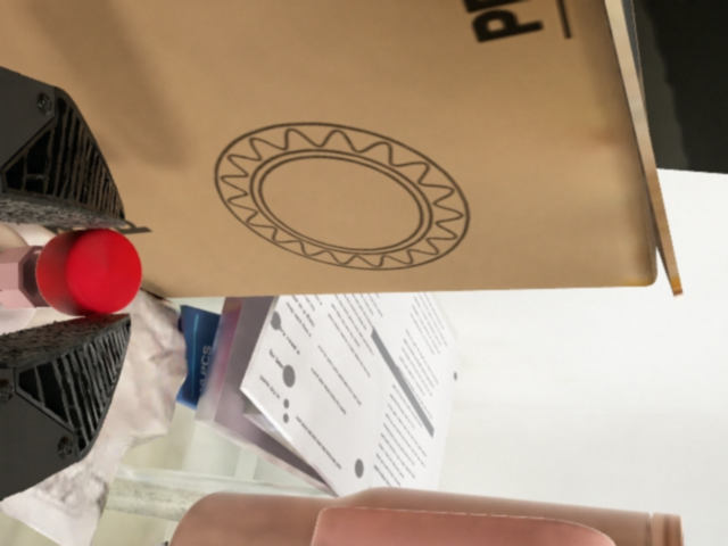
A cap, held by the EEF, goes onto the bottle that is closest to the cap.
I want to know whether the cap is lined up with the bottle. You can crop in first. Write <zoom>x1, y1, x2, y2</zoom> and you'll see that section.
<zoom>0, 190, 170, 360</zoom>
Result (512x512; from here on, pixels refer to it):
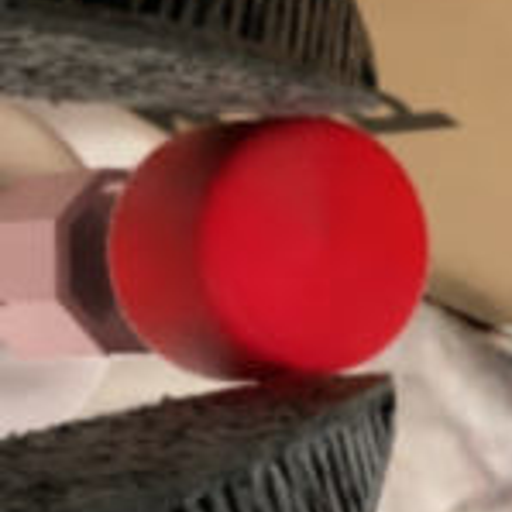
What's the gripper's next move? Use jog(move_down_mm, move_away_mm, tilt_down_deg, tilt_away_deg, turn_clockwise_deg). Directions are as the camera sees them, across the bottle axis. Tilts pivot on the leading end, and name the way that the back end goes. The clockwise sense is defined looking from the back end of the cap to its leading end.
jog(0.1, -0.3, 0, 10, 0)
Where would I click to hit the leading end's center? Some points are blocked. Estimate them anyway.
(226, 253)
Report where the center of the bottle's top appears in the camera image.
(139, 260)
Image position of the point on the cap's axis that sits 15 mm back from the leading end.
(323, 244)
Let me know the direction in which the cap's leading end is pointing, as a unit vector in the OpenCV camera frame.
[-0.82, 0.05, 0.57]
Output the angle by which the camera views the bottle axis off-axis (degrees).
40 deg
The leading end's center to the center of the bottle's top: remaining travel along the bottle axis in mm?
11.2 mm
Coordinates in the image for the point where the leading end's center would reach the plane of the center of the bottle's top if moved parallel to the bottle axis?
(141, 259)
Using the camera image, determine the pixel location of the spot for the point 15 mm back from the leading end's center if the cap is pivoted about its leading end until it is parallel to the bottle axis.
(347, 243)
